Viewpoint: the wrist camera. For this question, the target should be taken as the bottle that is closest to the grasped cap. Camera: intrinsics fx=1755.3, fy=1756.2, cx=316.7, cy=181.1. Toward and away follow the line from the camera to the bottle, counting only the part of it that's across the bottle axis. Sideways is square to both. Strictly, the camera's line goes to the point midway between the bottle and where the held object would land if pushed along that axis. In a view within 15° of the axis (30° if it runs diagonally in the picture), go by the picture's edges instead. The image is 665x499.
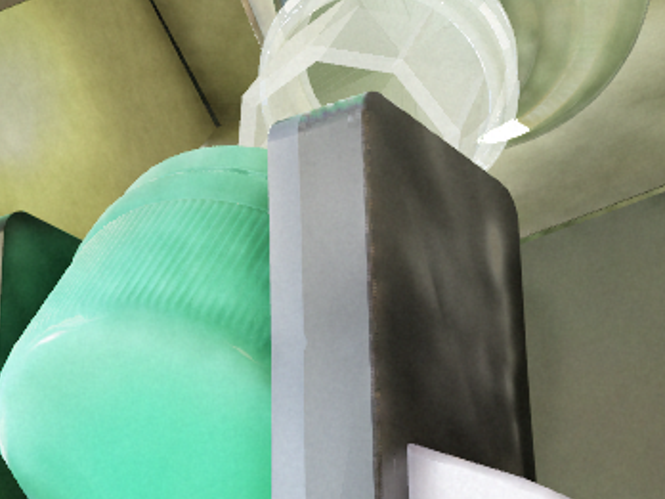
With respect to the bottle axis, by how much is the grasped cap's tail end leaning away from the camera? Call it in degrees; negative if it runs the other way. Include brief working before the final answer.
Leading end at [266, 290]
20 mm back along its center line: [169, 467]
If it were straight, that would be at [188, 421]
The difference has a component of 52.9 px away from the camera
At about 12.94 px/mm, that's 52.9 / 12.94 = 4.1 mm
Its tail end leans asin(4.1 / 20) = 12° that way, so its leading end points towards the camera
Answer: 12
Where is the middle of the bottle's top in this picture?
[344, 156]
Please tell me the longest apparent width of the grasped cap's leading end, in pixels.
342 px
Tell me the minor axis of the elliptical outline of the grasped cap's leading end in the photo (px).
259 px
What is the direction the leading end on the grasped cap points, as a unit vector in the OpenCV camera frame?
[0.29, -0.53, 0.80]
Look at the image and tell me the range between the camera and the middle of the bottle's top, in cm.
15.5 cm
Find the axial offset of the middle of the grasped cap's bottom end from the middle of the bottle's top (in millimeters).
27.9 mm
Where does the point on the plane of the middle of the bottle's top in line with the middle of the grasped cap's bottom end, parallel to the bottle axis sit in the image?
[344, 158]
